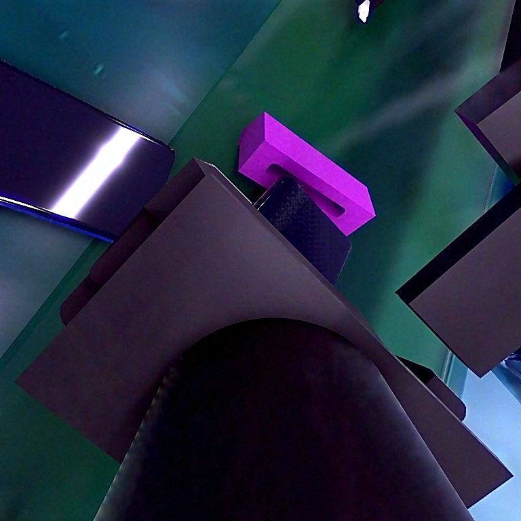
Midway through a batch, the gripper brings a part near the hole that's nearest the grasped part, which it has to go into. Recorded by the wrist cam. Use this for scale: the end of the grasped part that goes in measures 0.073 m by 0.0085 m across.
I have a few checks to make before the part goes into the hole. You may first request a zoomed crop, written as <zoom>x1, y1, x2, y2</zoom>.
<zoom>260, 150, 410, 300</zoom>
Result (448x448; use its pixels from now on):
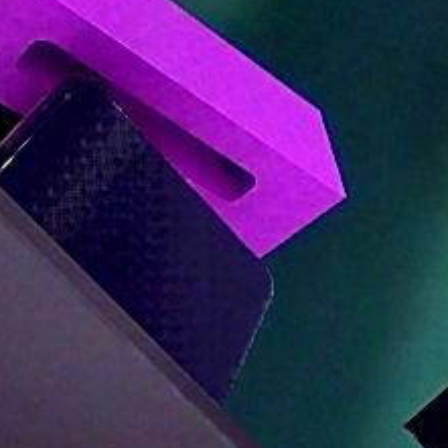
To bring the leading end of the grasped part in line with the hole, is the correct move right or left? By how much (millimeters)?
5.1 mm left
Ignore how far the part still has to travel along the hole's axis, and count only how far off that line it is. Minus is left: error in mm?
5.1 mm
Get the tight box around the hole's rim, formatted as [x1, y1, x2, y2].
[16, 45, 255, 197]
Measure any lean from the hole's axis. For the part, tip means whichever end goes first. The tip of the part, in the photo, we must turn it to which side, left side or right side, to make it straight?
left
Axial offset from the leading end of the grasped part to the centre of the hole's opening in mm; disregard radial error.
18.1 mm
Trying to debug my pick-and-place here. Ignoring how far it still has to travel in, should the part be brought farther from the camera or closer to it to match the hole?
Closer
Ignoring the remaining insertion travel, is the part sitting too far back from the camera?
Yes.
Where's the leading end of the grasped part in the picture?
(172, 181)
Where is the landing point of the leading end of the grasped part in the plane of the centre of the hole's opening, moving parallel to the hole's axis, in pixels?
(165, 132)
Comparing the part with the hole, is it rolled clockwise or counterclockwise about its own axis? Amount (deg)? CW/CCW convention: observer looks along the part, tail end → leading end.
0°
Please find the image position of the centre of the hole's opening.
(143, 126)
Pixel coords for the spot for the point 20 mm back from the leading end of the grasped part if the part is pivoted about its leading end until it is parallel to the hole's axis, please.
(182, 241)
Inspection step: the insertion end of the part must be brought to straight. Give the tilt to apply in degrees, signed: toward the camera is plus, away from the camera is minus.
16°
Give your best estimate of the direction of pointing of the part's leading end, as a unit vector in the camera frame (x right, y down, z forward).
[0.44, -0.59, 0.67]
